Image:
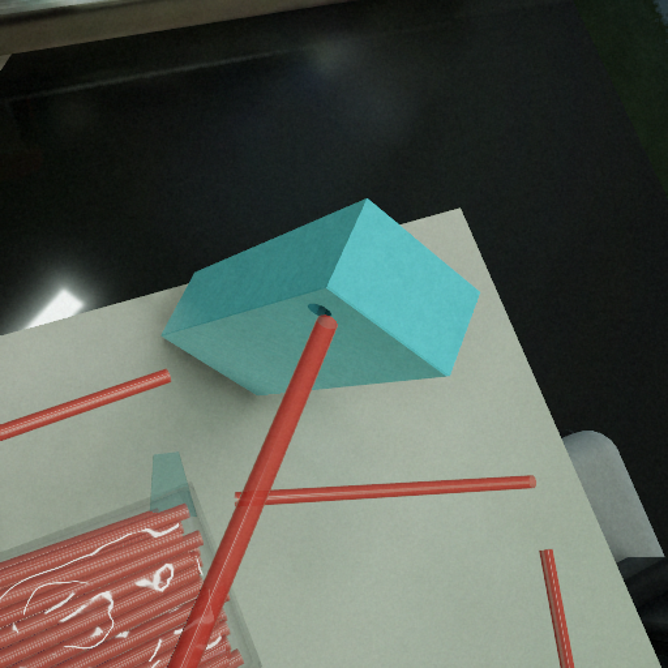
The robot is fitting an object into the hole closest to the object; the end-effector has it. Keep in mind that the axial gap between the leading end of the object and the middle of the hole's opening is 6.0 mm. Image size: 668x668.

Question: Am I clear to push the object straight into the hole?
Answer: No. Tilt the object's rear end 11.2° away from the camera, pivoting on its leading end. Move the object 3.0 mm left and 9.4 mm away from the camera. Then slide it straight in.
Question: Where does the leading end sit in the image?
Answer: (327, 322)
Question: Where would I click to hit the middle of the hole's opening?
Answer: (319, 310)
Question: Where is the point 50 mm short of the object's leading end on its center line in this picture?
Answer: (252, 501)
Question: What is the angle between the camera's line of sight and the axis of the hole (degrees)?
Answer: 66.7°
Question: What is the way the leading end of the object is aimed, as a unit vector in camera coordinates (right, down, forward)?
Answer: [0.32, -0.77, 0.55]
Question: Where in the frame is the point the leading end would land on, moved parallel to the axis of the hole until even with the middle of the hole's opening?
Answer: (336, 302)
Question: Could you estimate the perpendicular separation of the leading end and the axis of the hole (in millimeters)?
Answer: 9.8 mm
